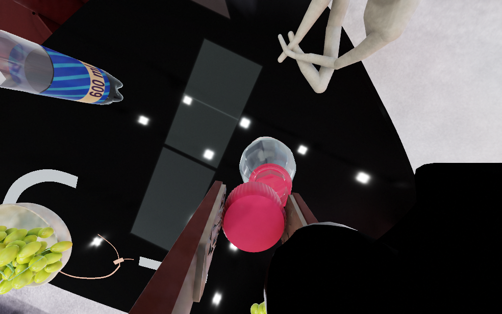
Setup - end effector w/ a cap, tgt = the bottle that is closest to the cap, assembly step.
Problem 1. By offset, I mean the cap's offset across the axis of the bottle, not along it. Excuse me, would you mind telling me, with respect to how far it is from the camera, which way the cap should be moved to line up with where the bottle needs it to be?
Nearer the camera
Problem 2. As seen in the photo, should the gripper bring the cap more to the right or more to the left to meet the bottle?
It should bring it more to the right.
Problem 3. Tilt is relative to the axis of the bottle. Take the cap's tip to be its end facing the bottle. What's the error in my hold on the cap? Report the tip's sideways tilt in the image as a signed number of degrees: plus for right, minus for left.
-4°
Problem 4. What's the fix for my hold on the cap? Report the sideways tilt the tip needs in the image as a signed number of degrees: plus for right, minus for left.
4°
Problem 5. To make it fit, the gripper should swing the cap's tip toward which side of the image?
Right
